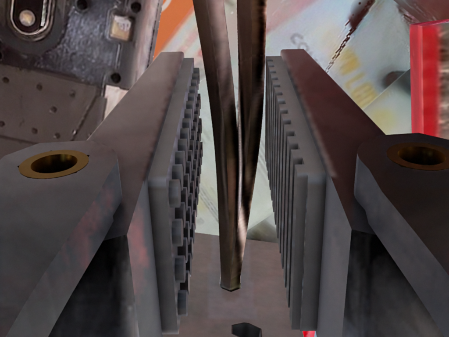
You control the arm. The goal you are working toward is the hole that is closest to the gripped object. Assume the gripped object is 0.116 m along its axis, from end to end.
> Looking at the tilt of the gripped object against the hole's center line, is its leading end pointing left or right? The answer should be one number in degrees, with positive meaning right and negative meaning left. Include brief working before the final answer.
Leading end at [230, 285]
50 mm back along its center line: [234, 82]
If it were straight, that would be at [264, 76]
The difference has a component of 26.5 px left
At about 4.92 px/mm, that's 26.5 / 4.92 = 5.4 mm
Its rear end leans asin(5.4 / 50) = 6° that way, so its leading end points right
Answer: 6

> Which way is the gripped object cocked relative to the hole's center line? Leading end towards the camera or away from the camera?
Away
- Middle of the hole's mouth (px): [246, 331]
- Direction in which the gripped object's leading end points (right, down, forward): [-0.01, 0.89, 0.45]
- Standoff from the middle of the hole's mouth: 11.8 mm
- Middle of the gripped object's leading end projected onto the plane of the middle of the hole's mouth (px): [223, 327]
